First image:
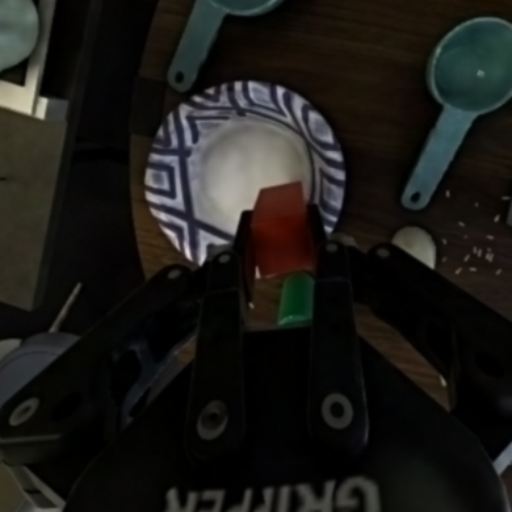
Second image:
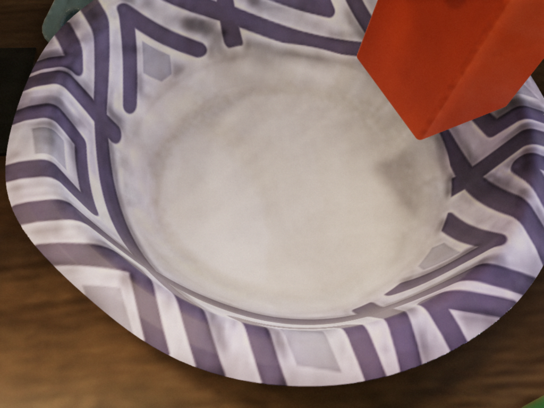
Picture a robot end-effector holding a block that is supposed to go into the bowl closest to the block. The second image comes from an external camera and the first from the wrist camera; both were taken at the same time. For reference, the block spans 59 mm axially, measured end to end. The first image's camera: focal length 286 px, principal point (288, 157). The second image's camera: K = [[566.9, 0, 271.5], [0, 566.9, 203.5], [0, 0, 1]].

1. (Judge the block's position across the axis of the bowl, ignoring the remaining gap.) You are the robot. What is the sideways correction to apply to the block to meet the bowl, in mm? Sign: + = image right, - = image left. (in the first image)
-32.3 mm
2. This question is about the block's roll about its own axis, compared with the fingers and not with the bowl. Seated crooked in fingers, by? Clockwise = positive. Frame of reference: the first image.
-7°
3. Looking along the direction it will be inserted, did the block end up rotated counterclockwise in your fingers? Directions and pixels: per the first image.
Yes
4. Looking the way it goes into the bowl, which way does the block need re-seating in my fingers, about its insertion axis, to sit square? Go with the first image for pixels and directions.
Clockwise
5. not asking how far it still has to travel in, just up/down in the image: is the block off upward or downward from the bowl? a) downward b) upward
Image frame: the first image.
a
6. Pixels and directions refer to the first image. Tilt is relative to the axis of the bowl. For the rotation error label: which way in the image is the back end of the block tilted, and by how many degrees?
Right, 3°
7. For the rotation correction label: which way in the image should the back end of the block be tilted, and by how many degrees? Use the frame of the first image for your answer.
Left, 3°
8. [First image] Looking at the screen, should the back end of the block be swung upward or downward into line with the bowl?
upward
